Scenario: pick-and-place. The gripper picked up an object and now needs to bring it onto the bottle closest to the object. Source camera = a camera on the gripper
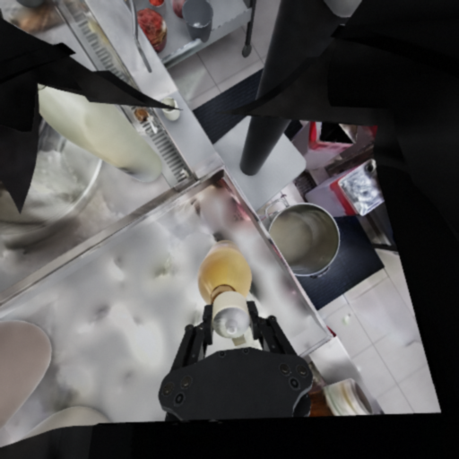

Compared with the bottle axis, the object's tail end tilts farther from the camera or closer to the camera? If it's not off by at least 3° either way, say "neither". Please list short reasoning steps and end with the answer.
If it were straight, the object would be seen about 28° from end-on
It's seen about 39° from end-on
Its tail end leans 39 - 28 = 11° farther from the camera, so its leading end points closer to the camera
Final answer: farther
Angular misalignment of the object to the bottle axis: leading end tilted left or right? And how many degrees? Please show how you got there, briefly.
Leading end at x=229, y=305
30 mm back along its center line: x=231, y=329
If it were straight, that would be at x=231, y=323
The difference has a component of 0.1 px right
At about 1.13 px/mm, that's 0.1 / 1.13 = 0.1 mm
Its tail end leans asin(0.1 / 30) = 0° that way
Final answer: 0°
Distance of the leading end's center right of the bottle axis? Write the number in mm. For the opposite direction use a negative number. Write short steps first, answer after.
Leading end at x=229, y=305, bottle at x=223, y=303
Gap along the axis ≈ 4.5 mm
Pushed straight on, it lands at x=229, y=303
Its miss has a component of 5.9 px right
Scale that way ≈ 0.89 px/mm
Offset = 5.9 / 0.89 = 6.6 mm
Final answer: 6.6
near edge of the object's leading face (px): x=229, y=290
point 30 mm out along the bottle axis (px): x=223, y=320
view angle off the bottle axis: 27°
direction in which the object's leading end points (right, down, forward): [-0.05, -0.21, 0.98]
